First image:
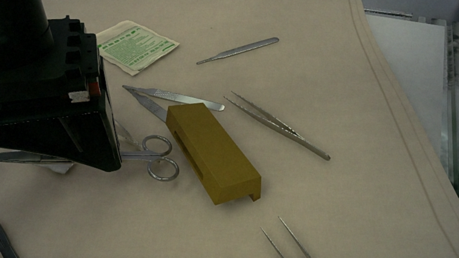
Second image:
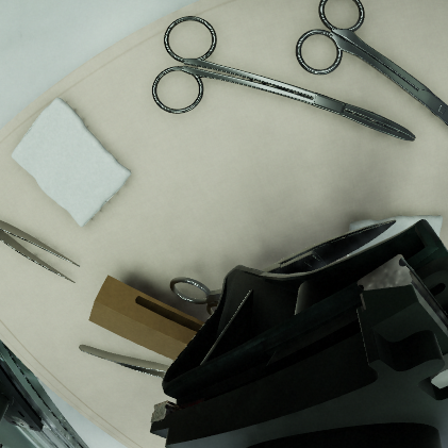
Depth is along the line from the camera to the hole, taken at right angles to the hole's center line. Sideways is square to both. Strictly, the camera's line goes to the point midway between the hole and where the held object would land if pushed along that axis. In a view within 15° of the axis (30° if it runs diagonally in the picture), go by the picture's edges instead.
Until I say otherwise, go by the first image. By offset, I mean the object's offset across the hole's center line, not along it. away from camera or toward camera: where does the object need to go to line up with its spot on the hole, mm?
toward camera, 14.9 mm
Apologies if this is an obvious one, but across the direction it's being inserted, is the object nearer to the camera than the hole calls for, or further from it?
further
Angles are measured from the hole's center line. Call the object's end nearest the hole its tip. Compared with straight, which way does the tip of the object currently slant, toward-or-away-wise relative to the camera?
Toward the camera
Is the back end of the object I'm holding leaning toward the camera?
No.
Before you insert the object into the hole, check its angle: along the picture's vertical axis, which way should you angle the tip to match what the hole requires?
Up
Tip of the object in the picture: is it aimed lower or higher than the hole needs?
lower
